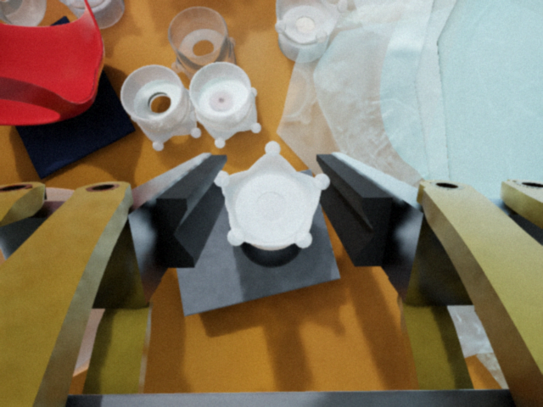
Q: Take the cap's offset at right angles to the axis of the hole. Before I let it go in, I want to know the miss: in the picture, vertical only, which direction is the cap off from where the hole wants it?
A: Up
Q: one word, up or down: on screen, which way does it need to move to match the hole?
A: down
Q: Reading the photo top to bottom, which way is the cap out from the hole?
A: Toward the top
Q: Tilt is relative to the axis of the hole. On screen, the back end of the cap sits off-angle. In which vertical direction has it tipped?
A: Up
